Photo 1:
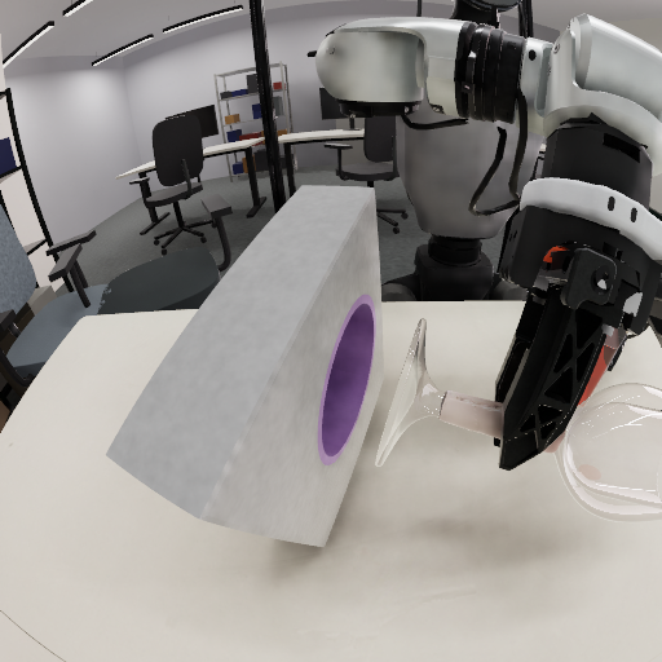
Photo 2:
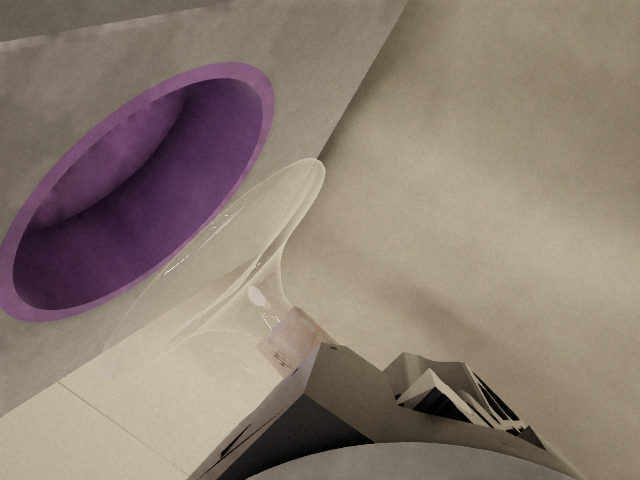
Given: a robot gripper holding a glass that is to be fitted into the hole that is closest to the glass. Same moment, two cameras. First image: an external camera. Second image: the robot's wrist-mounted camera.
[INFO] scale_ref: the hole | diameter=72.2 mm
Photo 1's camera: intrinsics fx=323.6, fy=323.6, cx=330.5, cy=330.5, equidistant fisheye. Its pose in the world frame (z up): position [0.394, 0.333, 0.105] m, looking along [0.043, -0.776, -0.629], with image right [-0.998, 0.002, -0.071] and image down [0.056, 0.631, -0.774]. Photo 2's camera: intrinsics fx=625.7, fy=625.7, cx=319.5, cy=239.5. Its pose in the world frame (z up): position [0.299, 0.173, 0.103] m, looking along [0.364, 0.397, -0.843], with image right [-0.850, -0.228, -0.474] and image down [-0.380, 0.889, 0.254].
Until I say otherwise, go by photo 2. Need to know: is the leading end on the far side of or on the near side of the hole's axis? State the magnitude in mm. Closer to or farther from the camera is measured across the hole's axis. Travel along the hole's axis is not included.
Far side, 0.2 mm
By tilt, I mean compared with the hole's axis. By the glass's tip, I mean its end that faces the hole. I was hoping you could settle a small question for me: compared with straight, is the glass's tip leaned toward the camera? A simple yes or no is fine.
Yes
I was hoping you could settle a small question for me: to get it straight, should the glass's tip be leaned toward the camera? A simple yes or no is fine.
No
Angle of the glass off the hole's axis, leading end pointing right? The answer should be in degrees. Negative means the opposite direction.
-0.8
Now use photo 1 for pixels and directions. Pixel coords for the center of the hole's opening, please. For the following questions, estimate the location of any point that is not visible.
(352, 381)
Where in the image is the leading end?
(400, 392)
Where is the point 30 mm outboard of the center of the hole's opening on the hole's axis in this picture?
(416, 395)
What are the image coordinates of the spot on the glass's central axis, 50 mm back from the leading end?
(505, 422)
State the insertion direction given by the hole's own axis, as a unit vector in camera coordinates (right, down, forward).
[-0.93, -0.18, 0.32]
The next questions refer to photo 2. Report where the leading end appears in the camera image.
(217, 267)
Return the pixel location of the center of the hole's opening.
(152, 201)
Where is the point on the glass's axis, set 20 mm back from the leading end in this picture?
(278, 327)
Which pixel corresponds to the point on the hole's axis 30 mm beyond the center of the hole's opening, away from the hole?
(238, 288)
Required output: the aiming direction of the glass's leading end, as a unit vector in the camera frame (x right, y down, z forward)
[-0.72, -0.69, 0.11]
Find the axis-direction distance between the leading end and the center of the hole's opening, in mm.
22.7 mm
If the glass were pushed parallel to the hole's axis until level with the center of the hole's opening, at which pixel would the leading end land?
(153, 201)
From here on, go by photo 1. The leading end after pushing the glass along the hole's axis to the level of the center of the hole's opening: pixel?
(352, 381)
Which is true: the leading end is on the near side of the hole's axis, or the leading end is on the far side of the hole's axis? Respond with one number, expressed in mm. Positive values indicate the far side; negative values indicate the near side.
0.0
